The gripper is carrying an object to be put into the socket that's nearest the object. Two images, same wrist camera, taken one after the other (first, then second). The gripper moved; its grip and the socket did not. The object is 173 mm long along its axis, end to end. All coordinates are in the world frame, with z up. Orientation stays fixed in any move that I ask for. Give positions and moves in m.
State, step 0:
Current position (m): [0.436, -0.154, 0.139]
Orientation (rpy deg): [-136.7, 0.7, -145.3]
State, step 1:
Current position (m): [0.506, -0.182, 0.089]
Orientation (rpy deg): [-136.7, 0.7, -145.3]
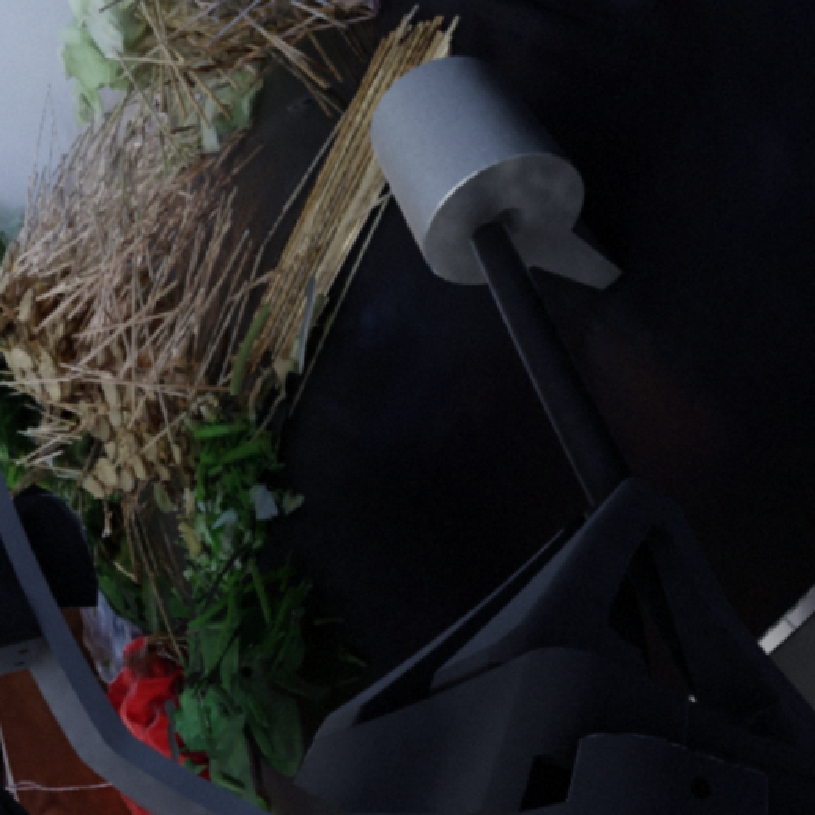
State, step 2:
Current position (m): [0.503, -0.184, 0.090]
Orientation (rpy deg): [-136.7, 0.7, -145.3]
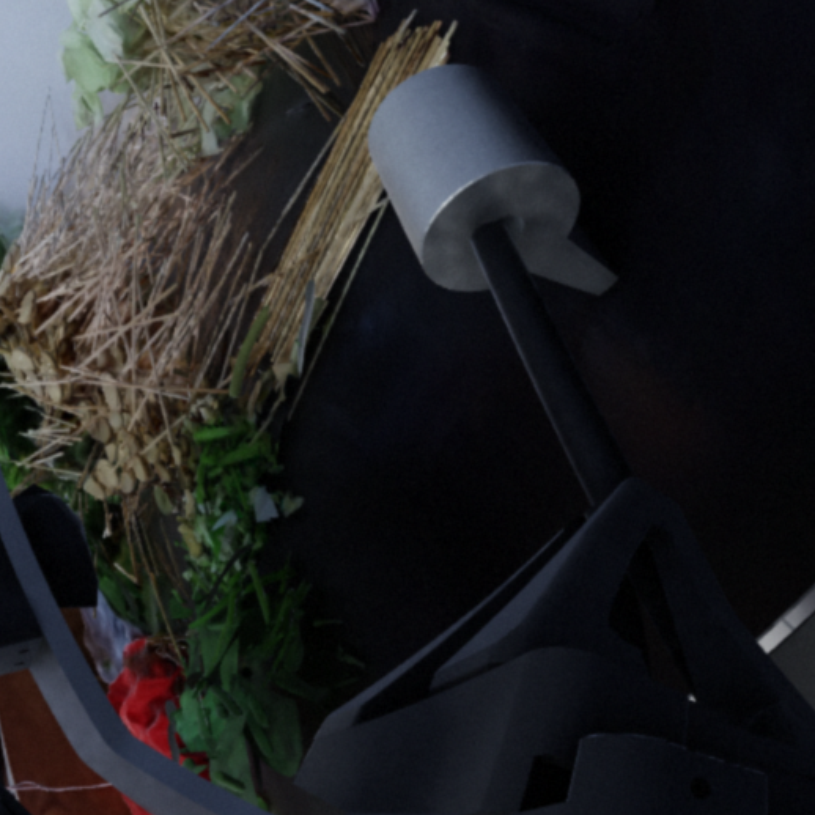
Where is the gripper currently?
[0.503, -0.184, 0.090]
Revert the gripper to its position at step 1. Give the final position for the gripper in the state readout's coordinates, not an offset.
[0.506, -0.182, 0.089]
